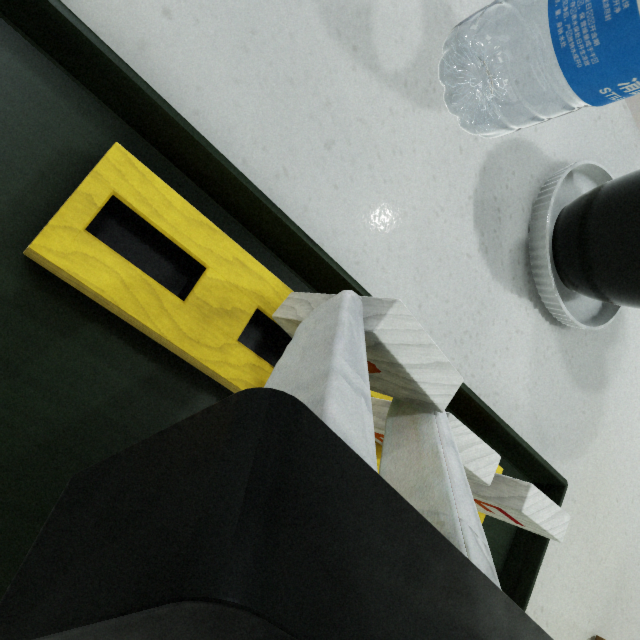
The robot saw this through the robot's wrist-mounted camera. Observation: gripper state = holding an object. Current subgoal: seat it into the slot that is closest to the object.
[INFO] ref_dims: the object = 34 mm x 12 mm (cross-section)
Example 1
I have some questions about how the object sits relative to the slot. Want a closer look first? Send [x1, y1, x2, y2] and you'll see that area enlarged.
[190, 170, 510, 490]
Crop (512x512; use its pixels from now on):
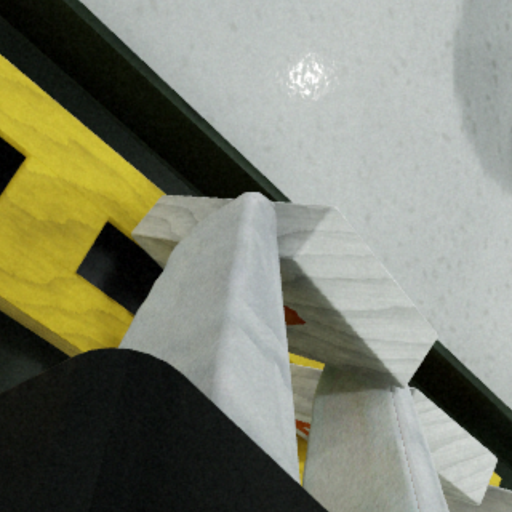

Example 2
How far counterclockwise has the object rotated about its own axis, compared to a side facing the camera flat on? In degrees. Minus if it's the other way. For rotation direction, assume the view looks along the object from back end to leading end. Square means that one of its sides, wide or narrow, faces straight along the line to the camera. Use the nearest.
-31

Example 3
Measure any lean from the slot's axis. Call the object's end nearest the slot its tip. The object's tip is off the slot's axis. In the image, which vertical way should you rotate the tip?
Down

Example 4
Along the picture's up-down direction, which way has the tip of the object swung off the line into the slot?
Upward

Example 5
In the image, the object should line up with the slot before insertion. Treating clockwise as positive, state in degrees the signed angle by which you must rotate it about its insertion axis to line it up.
-7°

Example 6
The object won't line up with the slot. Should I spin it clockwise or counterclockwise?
Spin it 7° counterclockwise.

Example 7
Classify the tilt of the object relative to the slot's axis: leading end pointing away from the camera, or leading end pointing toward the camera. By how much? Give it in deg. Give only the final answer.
Away, 3°

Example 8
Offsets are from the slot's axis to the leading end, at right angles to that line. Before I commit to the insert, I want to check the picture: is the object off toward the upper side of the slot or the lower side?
It's off toward the upper side in the picture.

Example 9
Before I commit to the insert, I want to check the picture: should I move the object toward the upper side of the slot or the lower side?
Move it toward the lower side in the picture.

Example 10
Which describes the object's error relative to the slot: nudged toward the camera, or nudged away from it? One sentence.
It's nudged away from the camera.
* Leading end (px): (195, 265)
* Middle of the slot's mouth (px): (152, 290)
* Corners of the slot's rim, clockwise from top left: (109, 217), (220, 305), (192, 358), (74, 272)
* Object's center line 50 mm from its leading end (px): (347, 296)
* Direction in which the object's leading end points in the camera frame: [-0.53, -0.08, 0.85]
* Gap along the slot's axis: 9 mm
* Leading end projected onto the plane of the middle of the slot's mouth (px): (173, 264)
